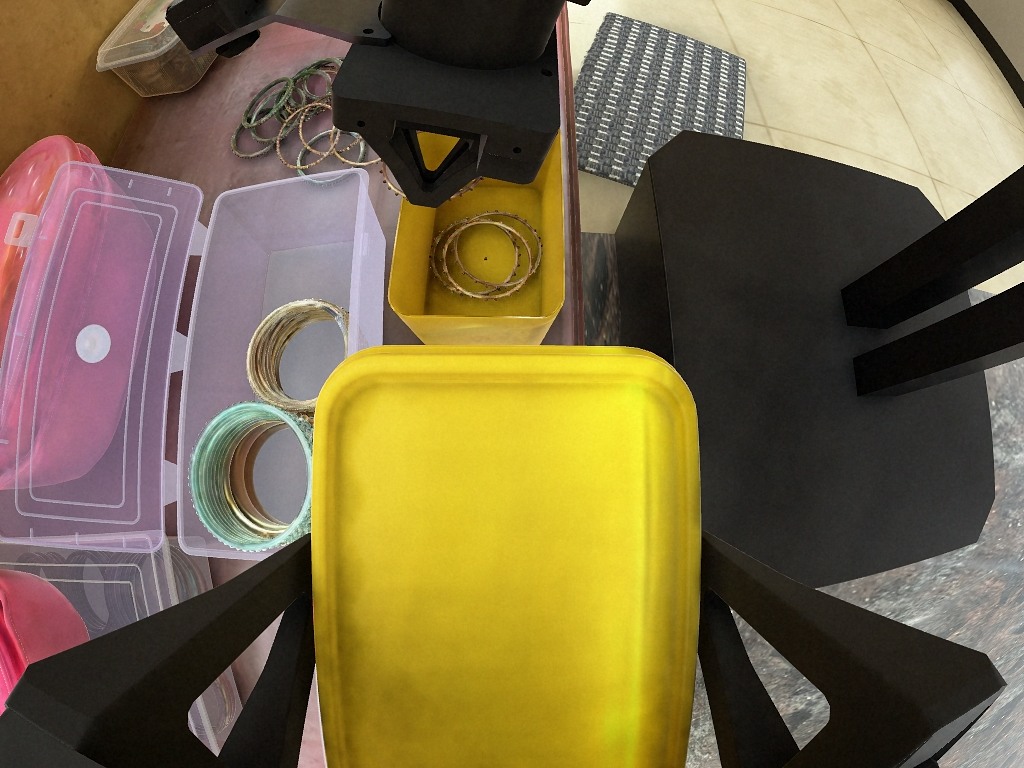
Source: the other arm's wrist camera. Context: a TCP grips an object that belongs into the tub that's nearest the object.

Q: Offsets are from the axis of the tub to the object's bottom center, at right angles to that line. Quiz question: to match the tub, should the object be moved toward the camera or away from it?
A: Toward it

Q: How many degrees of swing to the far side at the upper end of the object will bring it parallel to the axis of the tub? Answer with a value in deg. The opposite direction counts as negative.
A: -5

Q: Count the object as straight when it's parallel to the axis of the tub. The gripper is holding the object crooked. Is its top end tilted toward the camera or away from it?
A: away

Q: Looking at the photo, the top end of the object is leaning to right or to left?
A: right

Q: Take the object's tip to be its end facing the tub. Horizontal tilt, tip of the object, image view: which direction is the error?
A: Left

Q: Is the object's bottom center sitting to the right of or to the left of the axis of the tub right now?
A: Left

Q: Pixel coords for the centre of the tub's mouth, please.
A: [481, 203]

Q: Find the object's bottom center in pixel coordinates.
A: [434, 163]

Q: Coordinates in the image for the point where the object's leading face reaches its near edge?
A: [438, 204]

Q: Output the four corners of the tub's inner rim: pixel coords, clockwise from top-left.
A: [418, 116], [558, 119], [562, 320], [388, 315]

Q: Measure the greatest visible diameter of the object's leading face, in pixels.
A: 109

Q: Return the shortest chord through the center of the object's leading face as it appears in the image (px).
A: 76

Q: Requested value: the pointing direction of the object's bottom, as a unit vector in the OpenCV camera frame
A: [-0.07, 0.29, 0.95]

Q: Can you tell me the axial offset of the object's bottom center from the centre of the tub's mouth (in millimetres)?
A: 4.0

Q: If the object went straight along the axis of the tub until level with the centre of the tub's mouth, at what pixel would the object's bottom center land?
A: [435, 167]
